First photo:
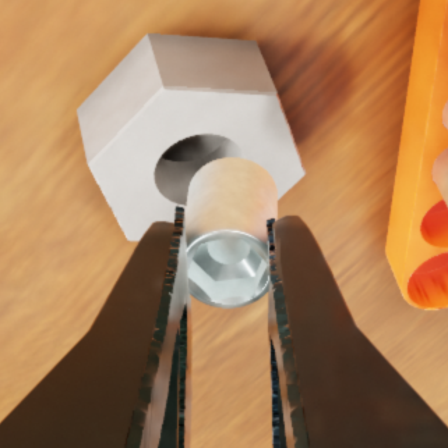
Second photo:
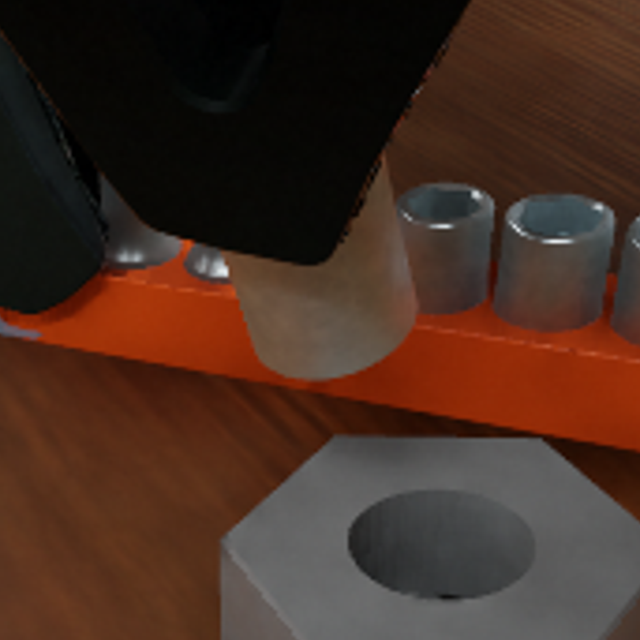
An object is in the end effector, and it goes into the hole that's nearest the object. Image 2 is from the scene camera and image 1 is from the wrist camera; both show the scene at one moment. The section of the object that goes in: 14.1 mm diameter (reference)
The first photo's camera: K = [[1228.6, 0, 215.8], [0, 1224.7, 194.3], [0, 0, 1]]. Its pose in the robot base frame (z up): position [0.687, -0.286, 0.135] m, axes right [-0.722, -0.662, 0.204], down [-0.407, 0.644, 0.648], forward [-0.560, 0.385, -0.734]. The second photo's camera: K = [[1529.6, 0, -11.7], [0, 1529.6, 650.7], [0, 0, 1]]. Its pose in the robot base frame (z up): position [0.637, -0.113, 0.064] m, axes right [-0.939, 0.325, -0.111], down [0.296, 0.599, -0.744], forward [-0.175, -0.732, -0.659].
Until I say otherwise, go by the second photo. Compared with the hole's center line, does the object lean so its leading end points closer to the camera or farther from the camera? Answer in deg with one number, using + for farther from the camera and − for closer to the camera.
+11
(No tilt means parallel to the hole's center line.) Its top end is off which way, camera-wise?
Toward the camera.
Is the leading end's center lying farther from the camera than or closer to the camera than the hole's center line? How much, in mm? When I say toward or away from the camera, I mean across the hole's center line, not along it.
4.3 mm farther
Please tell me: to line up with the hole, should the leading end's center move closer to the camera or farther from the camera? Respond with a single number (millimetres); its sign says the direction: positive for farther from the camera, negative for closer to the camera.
-4.3
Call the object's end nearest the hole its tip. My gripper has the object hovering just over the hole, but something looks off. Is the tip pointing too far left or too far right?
Too far right.
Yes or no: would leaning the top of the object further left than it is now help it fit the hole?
no
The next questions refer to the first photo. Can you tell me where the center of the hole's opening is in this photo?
[200, 171]
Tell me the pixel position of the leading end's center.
[232, 193]
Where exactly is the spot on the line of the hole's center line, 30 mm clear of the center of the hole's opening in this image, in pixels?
[238, 294]
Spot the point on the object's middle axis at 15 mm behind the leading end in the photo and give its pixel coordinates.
[230, 248]
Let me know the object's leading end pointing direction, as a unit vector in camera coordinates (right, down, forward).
[0.04, -0.53, 0.84]
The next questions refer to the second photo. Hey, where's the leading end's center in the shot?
[334, 326]
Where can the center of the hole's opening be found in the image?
[440, 542]
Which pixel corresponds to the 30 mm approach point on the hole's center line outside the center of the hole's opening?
[473, 231]
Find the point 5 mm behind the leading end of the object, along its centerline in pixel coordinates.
[322, 281]
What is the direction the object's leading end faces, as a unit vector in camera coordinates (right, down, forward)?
[0.36, 0.60, 0.71]
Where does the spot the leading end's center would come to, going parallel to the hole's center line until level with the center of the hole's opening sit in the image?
[327, 508]
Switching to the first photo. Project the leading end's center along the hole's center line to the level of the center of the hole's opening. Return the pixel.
[208, 119]
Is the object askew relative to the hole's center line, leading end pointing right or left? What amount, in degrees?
11 degrees right
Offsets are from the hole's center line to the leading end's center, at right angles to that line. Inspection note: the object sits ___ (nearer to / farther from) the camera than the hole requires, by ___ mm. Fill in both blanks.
Nearer to, 10.4 mm
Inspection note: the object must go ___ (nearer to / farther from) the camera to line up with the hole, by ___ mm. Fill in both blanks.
Farther from, 10.4 mm
